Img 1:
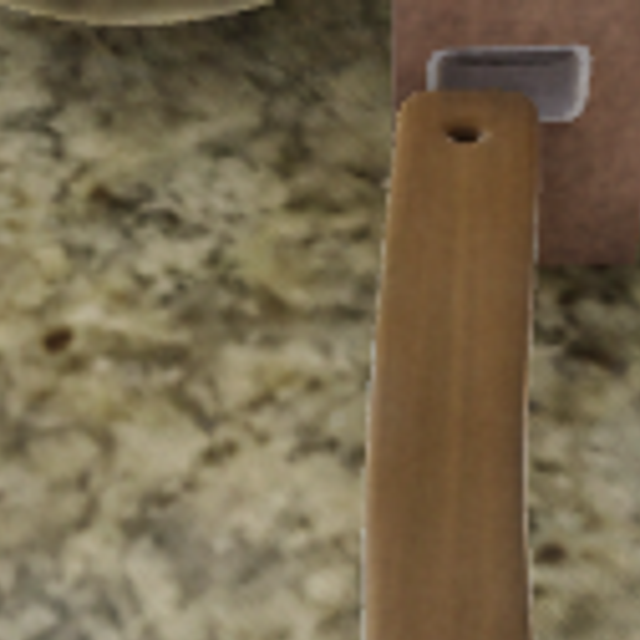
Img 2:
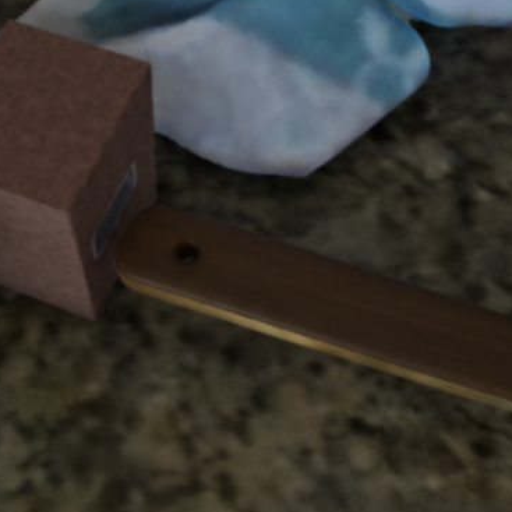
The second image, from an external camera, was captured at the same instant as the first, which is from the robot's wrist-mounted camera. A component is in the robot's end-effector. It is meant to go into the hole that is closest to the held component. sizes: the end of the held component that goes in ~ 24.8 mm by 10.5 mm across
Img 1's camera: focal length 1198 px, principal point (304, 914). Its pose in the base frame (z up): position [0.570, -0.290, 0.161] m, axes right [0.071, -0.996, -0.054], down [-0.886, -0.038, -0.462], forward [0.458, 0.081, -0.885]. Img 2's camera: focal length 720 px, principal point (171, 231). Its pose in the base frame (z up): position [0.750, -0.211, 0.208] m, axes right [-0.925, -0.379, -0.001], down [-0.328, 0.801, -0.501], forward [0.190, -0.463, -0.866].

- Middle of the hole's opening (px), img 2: (115, 210)
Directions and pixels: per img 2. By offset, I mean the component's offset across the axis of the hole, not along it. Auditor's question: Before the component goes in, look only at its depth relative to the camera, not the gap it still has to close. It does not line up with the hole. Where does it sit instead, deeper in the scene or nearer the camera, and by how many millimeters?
Nearer the camera, 2 mm
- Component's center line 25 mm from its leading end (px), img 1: (465, 181)
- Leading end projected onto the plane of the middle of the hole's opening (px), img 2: (105, 233)
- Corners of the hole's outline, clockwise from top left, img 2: (132, 164), (134, 186), (97, 257), (93, 237)
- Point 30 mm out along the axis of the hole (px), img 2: (215, 245)
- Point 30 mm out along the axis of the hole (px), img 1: (508, 186)
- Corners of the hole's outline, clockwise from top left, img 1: (437, 54), (583, 49), (574, 116), (435, 120)
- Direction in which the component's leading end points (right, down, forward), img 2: [-0.91, -0.28, 0.29]
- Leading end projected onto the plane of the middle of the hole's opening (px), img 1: (467, 95)
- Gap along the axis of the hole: 6 mm
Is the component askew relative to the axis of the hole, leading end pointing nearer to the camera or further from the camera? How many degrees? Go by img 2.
6° further
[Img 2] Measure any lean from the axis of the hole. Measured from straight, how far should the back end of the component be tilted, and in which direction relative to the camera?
6°, away from the camera
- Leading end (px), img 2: (124, 240)
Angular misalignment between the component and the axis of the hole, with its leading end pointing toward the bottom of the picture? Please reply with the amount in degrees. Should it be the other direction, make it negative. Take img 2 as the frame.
2
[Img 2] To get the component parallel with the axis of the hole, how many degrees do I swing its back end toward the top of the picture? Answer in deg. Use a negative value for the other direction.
-2
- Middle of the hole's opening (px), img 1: (507, 86)
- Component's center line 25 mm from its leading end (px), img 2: (208, 266)
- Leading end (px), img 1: (467, 114)
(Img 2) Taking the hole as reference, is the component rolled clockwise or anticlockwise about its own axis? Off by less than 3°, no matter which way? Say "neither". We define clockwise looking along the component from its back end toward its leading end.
neither
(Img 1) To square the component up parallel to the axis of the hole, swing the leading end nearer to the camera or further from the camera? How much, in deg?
6° nearer
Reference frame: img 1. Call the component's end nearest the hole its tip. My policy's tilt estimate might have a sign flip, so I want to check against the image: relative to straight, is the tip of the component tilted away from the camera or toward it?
The tip is tilted away from the camera.
